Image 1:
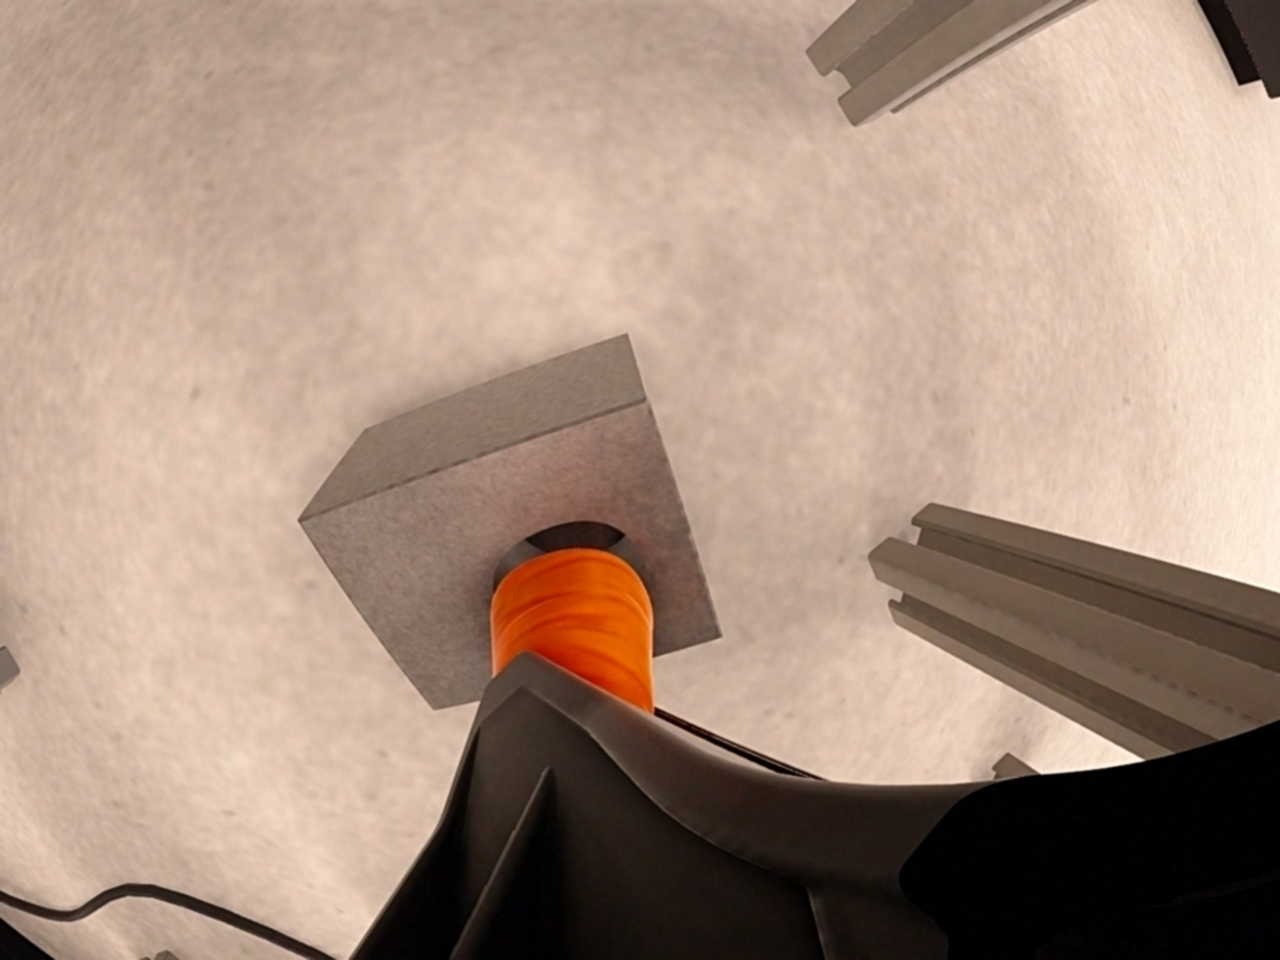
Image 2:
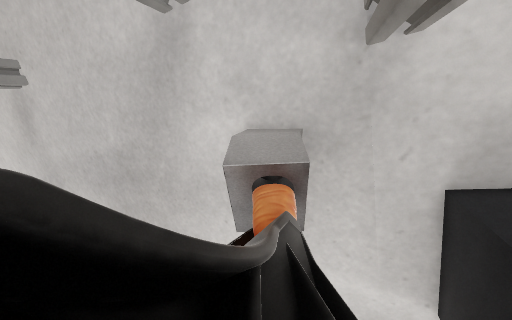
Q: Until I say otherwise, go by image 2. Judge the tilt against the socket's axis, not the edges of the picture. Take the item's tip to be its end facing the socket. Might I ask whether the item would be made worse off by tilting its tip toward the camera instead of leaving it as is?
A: Yes

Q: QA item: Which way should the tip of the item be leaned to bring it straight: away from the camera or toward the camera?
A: The tip should be leaned 2° away from the camera.

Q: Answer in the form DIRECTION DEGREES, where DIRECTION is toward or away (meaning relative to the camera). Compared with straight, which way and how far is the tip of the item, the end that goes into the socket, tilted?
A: toward 2
